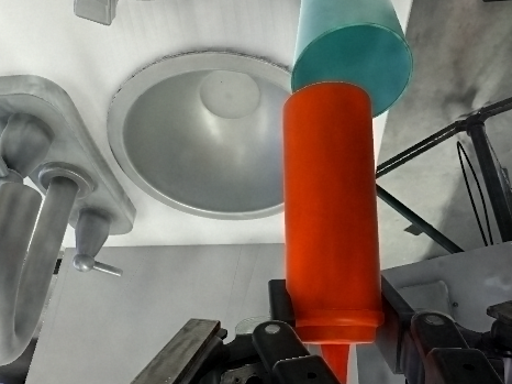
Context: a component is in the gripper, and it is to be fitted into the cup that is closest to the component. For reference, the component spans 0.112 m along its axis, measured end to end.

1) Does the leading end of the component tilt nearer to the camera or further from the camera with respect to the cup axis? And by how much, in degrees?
nearer, 17 degrees

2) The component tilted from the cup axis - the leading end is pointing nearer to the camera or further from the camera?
nearer

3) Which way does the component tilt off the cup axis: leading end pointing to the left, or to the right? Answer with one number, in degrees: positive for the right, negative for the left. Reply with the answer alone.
2

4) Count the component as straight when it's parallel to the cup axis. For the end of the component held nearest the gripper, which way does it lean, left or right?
left
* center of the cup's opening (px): [350, 80]
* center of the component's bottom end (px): [326, 107]
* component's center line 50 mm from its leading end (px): [330, 227]
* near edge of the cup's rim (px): [347, 26]
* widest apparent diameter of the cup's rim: 120 px
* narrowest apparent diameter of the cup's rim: 94 px
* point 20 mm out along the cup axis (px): [353, 115]
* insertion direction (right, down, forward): [0.04, -0.88, 0.48]
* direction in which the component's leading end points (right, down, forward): [0.00, -0.98, 0.21]
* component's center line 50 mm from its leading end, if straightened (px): [331, 208]
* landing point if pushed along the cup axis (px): [324, 84]
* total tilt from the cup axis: 17 degrees
